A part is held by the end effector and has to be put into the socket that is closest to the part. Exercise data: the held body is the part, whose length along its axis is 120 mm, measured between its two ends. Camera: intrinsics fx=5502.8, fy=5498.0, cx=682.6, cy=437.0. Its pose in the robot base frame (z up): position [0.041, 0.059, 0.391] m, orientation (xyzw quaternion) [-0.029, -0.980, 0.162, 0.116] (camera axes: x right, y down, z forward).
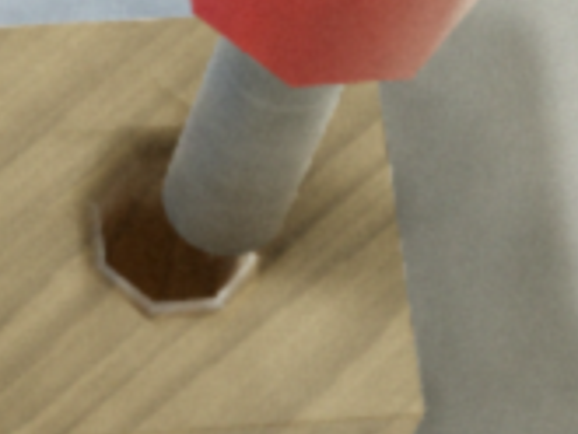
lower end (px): (224, 200)
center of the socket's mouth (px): (179, 220)
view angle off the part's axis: 24°
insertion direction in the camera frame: [-0.22, 0.32, 0.92]
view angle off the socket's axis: 23°
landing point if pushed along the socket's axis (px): (220, 209)

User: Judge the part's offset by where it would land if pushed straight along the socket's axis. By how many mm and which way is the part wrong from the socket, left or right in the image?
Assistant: 2.3 mm right

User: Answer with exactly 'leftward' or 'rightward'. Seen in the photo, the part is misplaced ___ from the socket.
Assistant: rightward

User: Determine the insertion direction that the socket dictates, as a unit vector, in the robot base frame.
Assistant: [0.00, 0.00, -1.00]

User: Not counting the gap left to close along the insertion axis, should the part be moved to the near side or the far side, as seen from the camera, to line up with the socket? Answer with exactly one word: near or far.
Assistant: near

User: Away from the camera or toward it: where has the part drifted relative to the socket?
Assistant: Away from it

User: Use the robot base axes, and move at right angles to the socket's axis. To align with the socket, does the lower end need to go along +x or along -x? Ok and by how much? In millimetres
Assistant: +x, 2.9 mm
